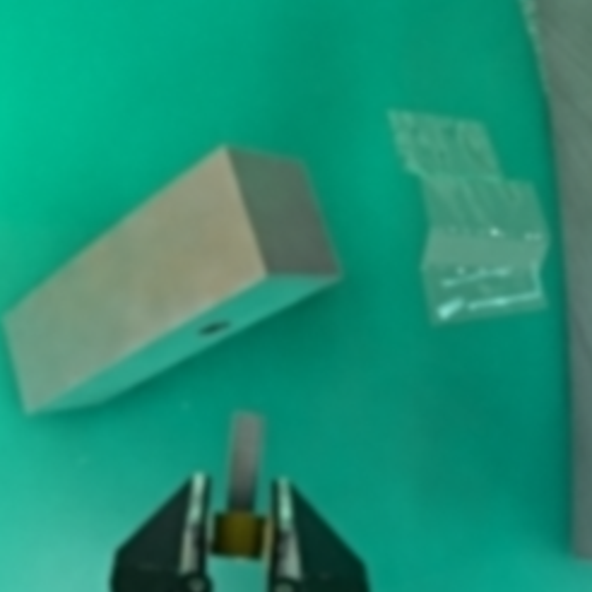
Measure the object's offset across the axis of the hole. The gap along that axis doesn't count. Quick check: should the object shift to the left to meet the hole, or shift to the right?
It should shift to the left.
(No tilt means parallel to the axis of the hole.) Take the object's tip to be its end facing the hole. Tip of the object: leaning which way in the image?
Right
